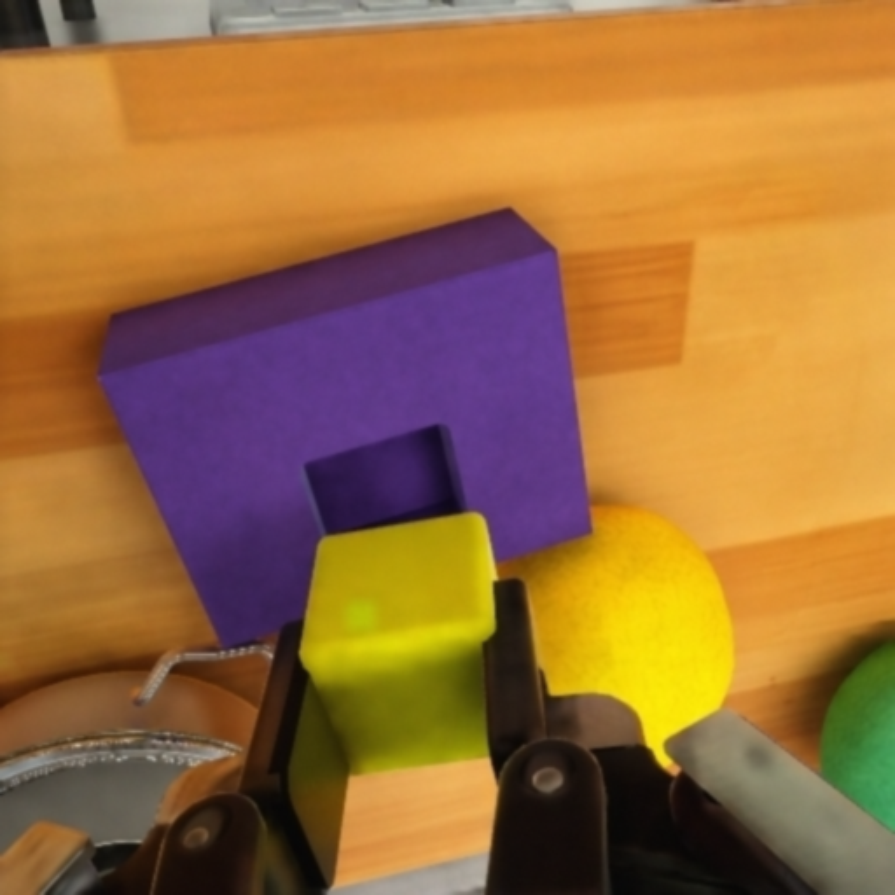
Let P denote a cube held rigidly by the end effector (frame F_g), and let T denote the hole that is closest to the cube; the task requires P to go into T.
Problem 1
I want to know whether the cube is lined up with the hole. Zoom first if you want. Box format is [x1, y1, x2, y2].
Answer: [60, 310, 570, 820]
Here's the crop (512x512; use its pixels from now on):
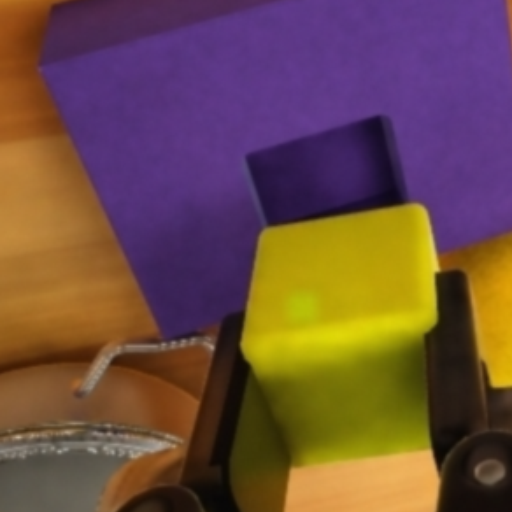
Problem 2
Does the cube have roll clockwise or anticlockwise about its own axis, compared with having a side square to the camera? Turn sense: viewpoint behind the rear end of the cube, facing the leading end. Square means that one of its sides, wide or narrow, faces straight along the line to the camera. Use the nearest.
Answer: anticlockwise
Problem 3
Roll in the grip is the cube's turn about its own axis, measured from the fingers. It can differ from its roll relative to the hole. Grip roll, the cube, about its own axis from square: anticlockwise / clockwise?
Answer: clockwise
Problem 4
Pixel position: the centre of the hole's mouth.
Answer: [331, 195]
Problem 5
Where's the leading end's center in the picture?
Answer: [358, 274]
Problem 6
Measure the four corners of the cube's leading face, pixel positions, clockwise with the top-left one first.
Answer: [258, 224], [424, 196], [450, 321], [298, 344]
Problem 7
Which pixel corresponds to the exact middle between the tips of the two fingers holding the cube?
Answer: [357, 329]
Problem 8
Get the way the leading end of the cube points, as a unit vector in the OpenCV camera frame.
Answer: [-0.02, -0.52, 0.85]
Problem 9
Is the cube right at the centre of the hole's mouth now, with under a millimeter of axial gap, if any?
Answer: no
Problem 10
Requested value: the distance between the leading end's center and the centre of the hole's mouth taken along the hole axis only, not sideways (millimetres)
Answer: 25.0
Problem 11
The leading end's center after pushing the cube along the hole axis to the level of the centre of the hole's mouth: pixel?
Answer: [332, 197]
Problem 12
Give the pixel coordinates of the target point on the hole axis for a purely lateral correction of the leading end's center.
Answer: [357, 272]
